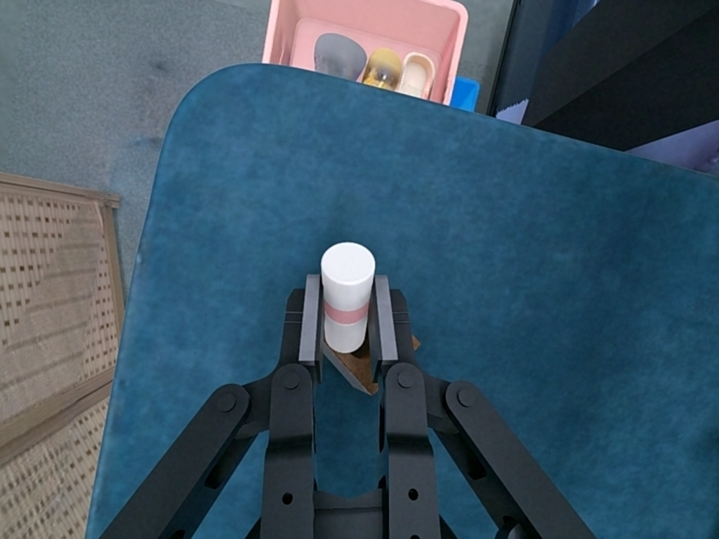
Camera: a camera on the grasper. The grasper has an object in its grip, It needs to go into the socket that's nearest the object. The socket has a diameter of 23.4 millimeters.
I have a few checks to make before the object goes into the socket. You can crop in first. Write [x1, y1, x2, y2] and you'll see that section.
[280, 250, 460, 430]
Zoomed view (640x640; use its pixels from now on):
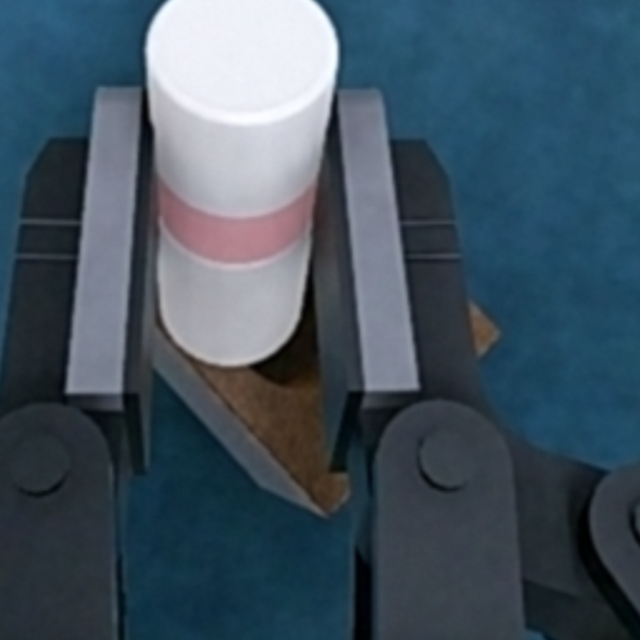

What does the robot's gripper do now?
Tilt the object's tail end 7.1° to the right and 21.9° toward the bottom of the picture, pivoting on its leading end. Shift the object 1.16 cm to the right. Then slide it straight in.

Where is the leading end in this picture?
[230, 301]

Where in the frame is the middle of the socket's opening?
[304, 307]

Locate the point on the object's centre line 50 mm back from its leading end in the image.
[240, 98]

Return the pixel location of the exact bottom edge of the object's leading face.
[230, 368]

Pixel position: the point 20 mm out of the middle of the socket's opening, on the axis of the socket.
[336, 298]

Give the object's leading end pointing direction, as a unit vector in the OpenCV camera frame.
[-0.06, 0.60, 0.80]

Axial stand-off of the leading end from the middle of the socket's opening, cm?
Unclear from nearly end-on: roughly 0.00 to 1.90 cm. A side view would settle it.

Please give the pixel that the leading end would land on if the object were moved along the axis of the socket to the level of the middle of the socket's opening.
[226, 303]
